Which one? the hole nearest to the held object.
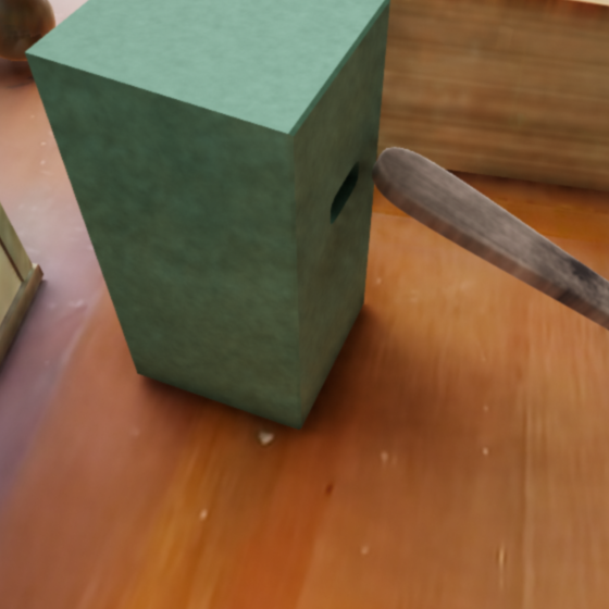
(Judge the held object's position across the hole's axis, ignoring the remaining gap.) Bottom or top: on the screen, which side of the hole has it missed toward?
top
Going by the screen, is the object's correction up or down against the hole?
The correction is down on the screen.
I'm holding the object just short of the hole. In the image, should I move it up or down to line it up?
down
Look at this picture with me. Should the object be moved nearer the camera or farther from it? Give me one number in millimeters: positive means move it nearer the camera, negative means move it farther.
+5.2 mm
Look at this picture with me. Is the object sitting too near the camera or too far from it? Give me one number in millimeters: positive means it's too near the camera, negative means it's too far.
-5.2 mm
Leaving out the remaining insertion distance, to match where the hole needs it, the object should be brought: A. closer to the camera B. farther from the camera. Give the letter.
A
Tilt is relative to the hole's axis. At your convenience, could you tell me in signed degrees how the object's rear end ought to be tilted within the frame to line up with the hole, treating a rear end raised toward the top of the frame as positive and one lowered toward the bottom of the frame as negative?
+14°
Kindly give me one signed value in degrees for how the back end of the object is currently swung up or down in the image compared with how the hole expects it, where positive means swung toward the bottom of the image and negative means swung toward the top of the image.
+14°
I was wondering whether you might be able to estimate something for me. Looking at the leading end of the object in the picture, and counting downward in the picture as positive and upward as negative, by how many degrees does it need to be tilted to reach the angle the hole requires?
+14°
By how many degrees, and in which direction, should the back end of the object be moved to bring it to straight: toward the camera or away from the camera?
14°, toward the camera
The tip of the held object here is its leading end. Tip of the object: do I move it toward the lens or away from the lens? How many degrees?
Away from the lens, 14°
